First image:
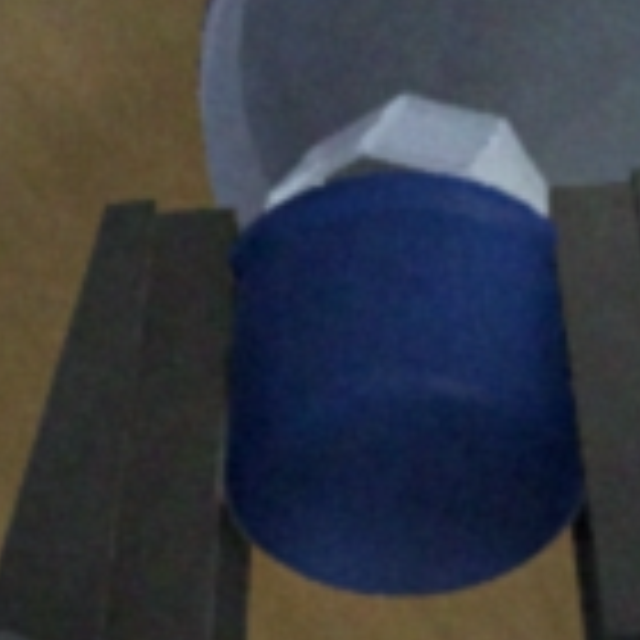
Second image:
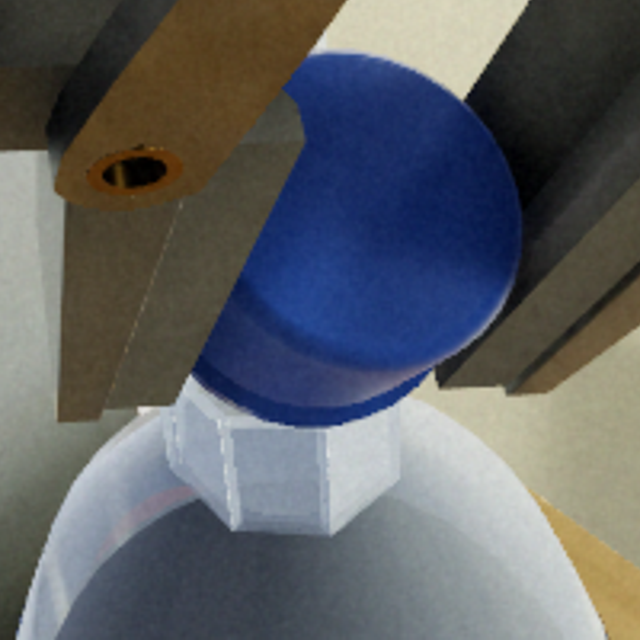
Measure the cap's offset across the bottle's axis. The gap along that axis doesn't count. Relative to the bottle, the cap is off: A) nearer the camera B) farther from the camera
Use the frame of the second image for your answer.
B

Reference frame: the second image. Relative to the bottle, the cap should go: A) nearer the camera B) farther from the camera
A

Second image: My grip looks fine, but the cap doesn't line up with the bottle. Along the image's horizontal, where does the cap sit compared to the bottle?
To the right of it.

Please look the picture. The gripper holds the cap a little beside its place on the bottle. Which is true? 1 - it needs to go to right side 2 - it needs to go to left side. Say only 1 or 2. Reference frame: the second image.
2

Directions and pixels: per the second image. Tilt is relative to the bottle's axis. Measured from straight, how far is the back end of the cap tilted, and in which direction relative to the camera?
27°, toward the camera

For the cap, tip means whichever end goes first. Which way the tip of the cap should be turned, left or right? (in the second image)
It should be turned to the right.
